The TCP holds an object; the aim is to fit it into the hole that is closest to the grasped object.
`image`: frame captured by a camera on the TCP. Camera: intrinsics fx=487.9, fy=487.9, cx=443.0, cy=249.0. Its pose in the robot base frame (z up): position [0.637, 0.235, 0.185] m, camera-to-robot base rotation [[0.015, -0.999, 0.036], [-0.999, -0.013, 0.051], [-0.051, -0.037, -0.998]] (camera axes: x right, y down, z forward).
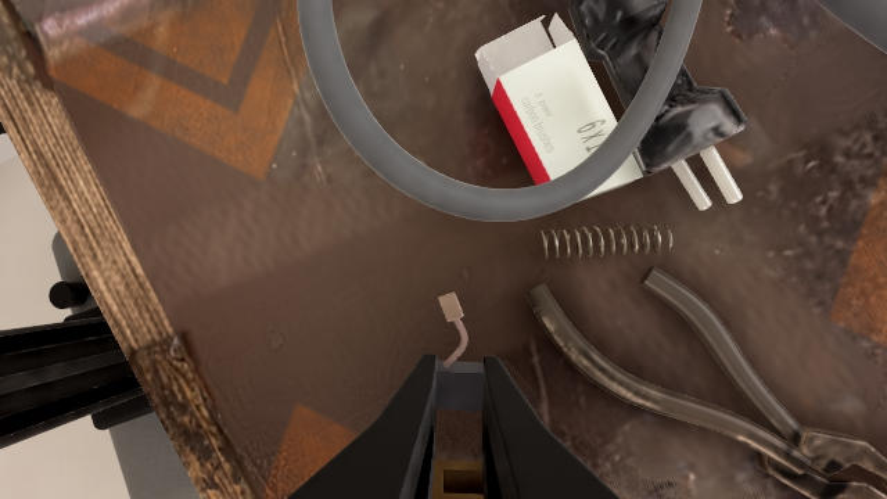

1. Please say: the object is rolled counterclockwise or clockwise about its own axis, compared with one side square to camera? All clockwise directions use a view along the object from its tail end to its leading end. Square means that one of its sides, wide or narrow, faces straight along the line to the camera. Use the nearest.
clockwise
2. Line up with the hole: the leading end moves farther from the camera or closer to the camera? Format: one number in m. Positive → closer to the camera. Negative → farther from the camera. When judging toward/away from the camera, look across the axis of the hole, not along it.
-0.0018
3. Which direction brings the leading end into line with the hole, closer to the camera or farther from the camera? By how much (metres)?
0.0018 m farther
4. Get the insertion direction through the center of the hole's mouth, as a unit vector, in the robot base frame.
[-0.92, 0.00, -0.39]
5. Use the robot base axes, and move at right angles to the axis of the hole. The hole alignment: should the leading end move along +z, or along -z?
-z
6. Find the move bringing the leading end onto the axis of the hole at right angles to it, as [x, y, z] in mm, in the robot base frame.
[0.7, -3.3, -1.7]
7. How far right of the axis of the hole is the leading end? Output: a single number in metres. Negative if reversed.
-0.0033
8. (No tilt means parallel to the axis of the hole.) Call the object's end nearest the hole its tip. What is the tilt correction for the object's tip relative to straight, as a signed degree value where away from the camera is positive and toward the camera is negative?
+4°
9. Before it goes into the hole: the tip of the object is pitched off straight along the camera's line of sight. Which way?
Toward the lens
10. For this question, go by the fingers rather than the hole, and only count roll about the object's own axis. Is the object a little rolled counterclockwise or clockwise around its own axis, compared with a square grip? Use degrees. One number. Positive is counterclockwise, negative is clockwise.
-6
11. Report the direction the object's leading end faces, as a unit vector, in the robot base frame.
[-0.95, -0.02, -0.32]
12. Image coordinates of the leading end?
(459, 404)
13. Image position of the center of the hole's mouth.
(472, 481)
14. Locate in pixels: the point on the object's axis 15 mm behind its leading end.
(459, 347)
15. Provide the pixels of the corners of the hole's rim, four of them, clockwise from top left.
(443, 469), (500, 471), (502, 495), (441, 492)
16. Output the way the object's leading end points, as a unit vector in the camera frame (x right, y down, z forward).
[0.02, 0.96, 0.29]
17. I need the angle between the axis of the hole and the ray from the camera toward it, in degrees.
44
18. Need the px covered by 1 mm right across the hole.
3.9
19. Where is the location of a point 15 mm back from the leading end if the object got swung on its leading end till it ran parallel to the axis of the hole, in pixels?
(460, 349)
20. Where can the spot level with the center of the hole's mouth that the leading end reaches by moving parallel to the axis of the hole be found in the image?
(459, 487)
